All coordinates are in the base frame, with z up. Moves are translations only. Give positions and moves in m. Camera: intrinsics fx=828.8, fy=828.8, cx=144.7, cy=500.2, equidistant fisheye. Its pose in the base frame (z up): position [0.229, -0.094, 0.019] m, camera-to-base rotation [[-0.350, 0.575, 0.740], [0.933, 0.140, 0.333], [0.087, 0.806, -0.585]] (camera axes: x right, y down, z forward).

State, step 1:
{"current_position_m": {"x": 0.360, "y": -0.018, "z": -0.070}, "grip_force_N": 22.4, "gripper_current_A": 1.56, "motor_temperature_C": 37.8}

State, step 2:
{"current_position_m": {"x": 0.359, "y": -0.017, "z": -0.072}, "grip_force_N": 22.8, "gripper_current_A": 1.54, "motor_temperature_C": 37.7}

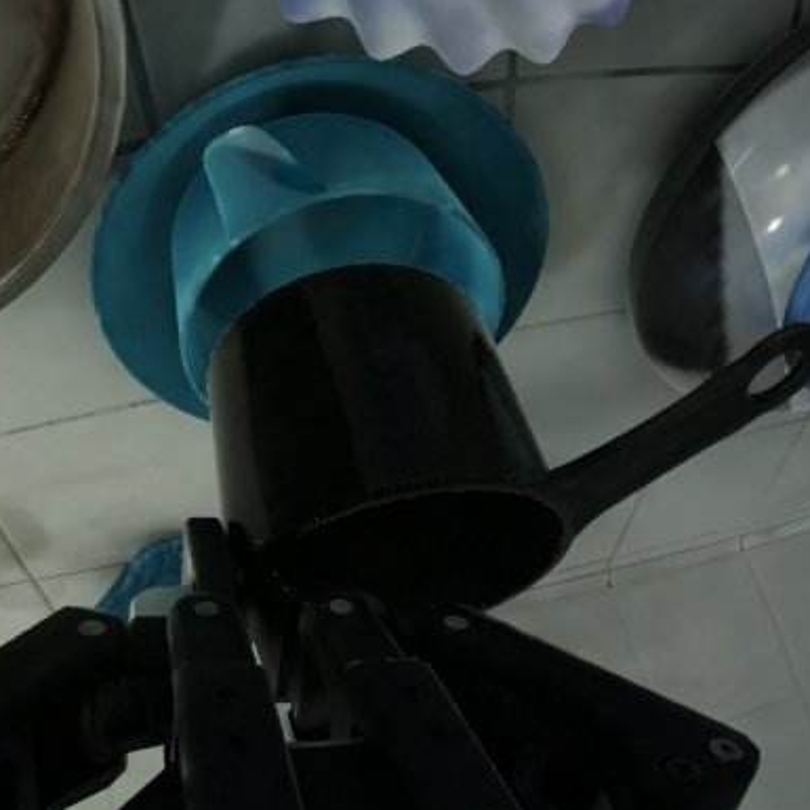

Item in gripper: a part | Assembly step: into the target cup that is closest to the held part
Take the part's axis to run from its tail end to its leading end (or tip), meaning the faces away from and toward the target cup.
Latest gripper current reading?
1.54 A
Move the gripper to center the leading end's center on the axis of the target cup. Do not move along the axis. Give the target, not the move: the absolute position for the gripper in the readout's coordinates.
{"x": 0.367, "y": -0.005, "z": -0.072}
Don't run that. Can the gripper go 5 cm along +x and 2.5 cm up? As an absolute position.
{"x": 0.409, "y": -0.017, "z": -0.047}
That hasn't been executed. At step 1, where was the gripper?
{"x": 0.360, "y": -0.018, "z": -0.070}
